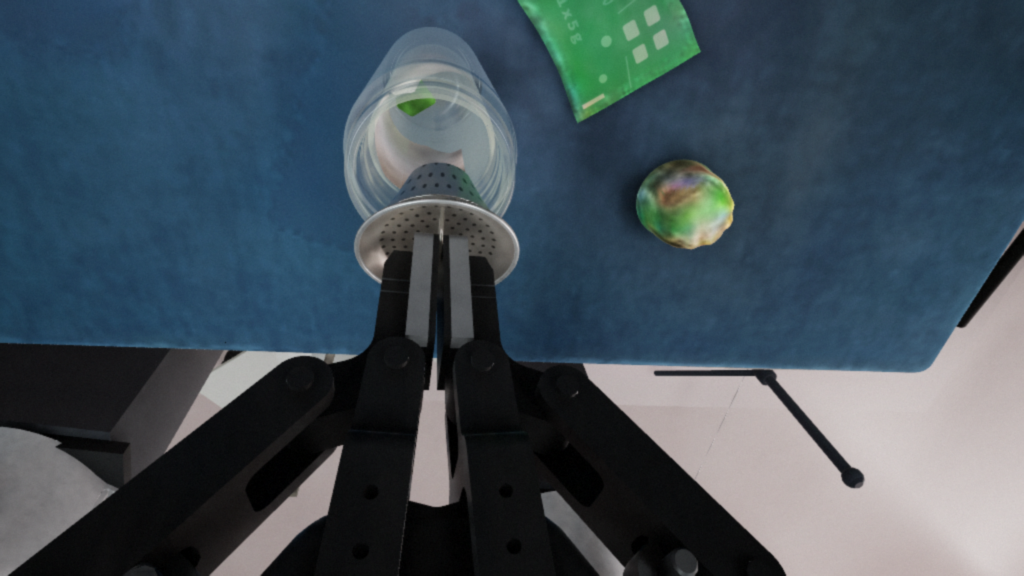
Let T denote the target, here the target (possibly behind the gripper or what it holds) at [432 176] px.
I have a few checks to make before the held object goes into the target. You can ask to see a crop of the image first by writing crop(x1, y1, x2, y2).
crop(270, 0, 600, 330)
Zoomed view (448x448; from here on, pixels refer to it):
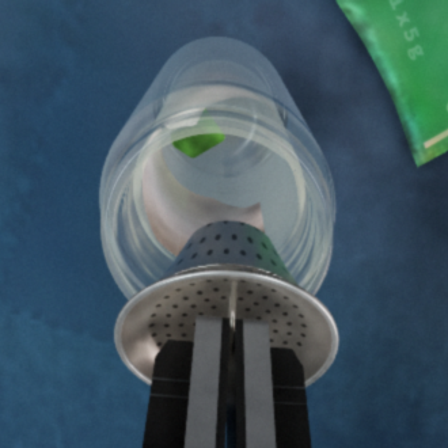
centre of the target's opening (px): [220, 240]
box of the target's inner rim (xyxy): [114, 133, 321, 332]
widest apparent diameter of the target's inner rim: 209 px
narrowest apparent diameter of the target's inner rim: 197 px
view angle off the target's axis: 18°
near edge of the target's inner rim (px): [218, 132]
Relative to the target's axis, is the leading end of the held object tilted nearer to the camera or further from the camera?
nearer
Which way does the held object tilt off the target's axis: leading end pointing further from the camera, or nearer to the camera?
nearer
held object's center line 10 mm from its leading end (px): [229, 285]
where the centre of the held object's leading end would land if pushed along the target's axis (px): [230, 241]
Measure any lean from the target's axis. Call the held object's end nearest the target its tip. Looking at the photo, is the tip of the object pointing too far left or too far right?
It's pointing too far right.
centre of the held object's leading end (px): [230, 252]
